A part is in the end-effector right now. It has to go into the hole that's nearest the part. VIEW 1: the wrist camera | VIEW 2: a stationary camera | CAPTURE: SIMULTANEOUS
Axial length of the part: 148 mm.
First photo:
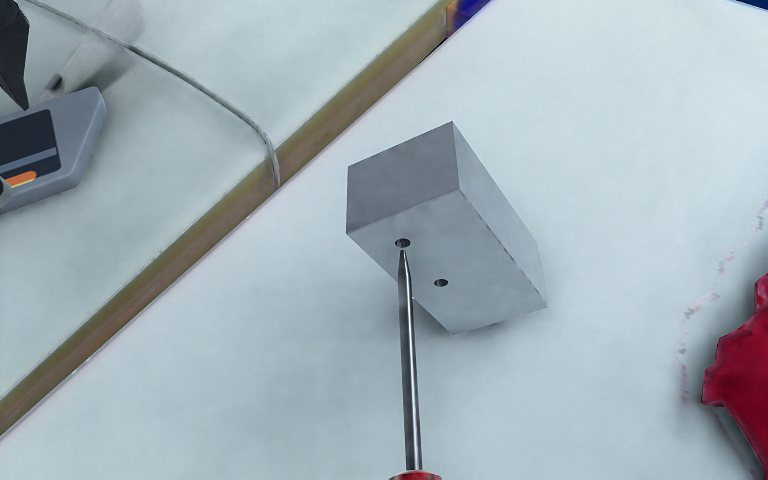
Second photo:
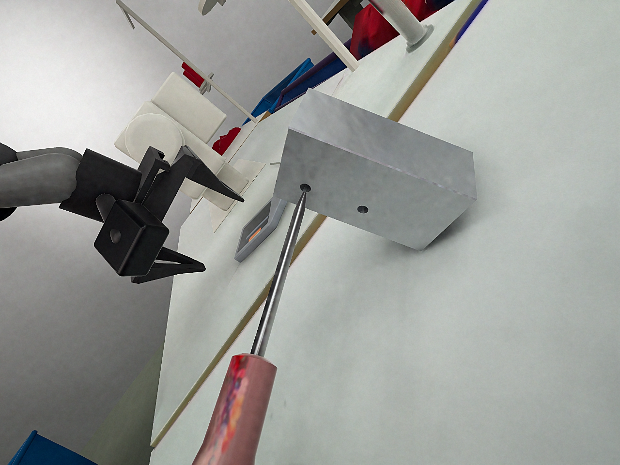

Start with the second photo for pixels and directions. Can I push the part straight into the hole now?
No. Swing the part's tail end 3 degrees to the left, pivoting on its leading end. Then push it straight in.
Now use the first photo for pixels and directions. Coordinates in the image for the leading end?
[402, 251]
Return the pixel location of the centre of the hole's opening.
[402, 243]
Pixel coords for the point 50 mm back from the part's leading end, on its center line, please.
[410, 390]
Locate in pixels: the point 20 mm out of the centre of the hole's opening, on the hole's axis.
[404, 291]
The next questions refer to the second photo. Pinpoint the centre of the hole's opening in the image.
[305, 187]
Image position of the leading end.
[304, 193]
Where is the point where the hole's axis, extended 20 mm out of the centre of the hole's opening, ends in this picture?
[293, 219]
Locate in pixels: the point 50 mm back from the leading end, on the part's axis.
[276, 289]
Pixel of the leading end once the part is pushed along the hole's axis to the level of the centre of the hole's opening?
[306, 188]
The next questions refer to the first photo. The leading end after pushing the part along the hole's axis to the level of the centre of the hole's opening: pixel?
[402, 244]
